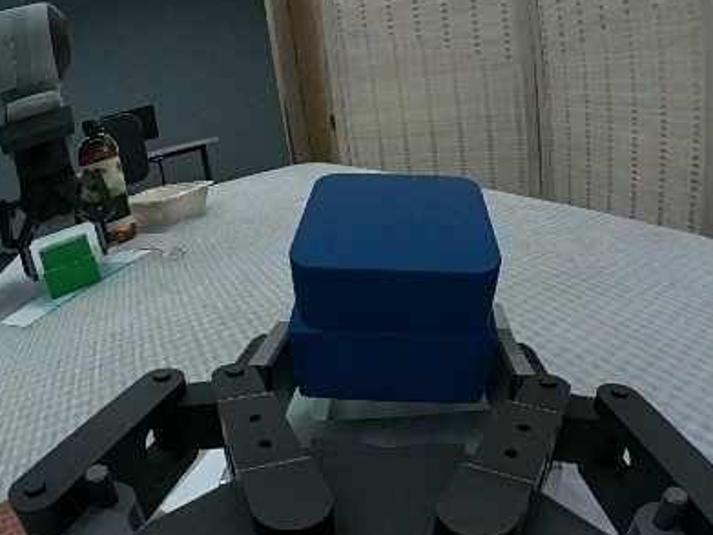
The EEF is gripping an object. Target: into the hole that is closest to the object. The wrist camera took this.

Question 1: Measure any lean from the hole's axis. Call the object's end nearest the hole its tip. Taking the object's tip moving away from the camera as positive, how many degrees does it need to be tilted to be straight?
-16°
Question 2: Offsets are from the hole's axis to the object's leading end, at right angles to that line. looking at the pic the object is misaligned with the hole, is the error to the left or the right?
to the left
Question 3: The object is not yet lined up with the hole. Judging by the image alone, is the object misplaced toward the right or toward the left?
Toward the left
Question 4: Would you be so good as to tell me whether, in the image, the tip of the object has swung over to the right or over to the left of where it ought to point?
It has swung 7° over to the left.
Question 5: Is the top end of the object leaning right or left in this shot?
Right.
